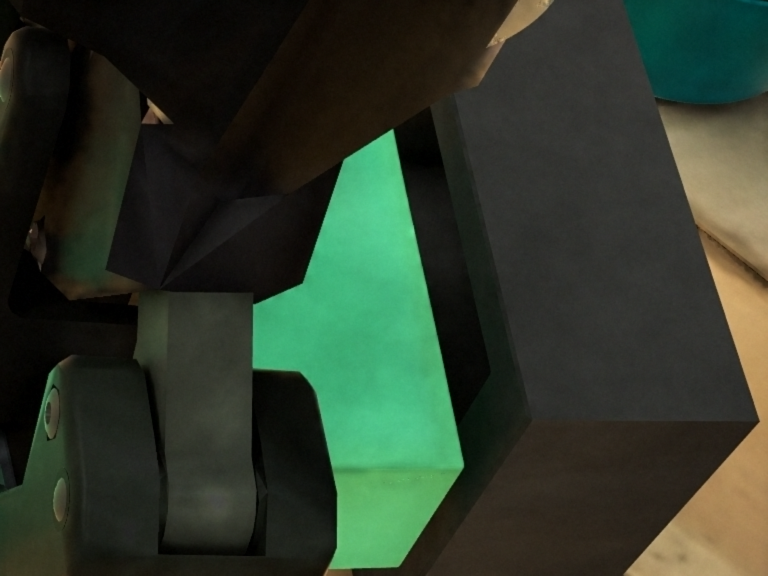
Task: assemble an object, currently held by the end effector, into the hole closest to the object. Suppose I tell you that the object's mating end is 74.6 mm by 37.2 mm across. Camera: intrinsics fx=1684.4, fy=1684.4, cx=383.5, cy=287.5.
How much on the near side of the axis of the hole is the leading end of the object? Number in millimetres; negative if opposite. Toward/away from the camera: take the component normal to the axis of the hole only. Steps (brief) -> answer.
Leading end at x=395, y=331, hole at x=414, y=253
Gap along the axis ≈ 9.8 mm
Pushed straight in, it lands at x=447, y=332
Its miss has a component of 35.8 px to the near side
Scale that way ≈ 1.88 px/mm
Offset = 35.8 / 1.88 = 19.0 mm
So: 19.0

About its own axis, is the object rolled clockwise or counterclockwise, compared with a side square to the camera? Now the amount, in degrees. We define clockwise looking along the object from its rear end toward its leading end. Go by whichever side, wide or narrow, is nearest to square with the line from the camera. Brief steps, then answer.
Across its leading end, its midline runs from x=364, y=165 to x=431, y=520
Square to the camera, that would run from x=399, y=122 to x=392, y=541
So it's rolled about 33° counterclockwise
So: 33° counterclockwise

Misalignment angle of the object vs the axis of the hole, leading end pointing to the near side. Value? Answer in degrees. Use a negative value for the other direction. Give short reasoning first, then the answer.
If it were straight, the object would be seen about 71° from end-on
It's seen about 71° from end-on
Its rear end leans 71 - 71 = 0°
So: 0

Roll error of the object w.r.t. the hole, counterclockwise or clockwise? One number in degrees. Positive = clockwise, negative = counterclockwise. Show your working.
Across its leading end, its midline runs from x=364, y=165 to x=431, y=520
Matched to the hole, that would run from x=363, y=167 to x=432, y=519
So it's rolled about 1° clockwise
So: 1
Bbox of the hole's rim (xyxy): [353, 23, 491, 492]
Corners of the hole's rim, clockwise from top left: x=411, y=23, x=491, y=372, x=416, y=492, x=353, y=160
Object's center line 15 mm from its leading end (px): x=314, y=329
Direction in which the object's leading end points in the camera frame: [0.95, 0.02, 0.31]
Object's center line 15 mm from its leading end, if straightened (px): x=314, y=329
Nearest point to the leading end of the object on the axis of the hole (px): x=365, y=251
